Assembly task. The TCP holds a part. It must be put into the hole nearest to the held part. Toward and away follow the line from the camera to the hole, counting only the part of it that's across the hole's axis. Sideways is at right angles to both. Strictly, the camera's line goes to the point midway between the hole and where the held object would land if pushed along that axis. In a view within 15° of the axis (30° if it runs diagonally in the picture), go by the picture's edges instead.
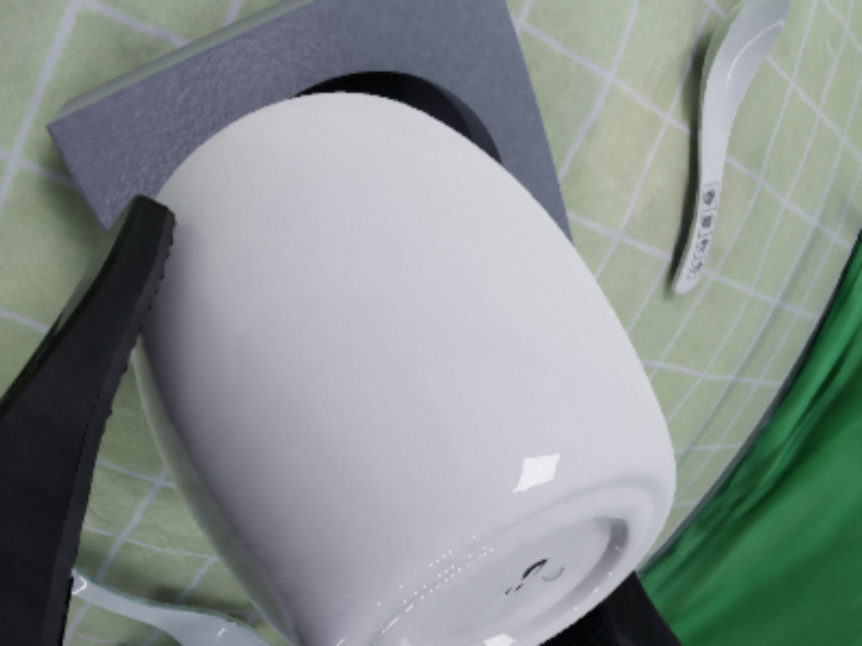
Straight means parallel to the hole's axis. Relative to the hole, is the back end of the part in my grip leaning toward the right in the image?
Yes
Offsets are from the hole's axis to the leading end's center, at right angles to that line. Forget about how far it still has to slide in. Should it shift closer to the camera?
No
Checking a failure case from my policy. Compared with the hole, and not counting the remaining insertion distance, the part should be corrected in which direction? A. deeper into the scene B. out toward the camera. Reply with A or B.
A
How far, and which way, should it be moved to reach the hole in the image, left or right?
14.0 mm right
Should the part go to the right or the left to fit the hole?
It should go to the right.
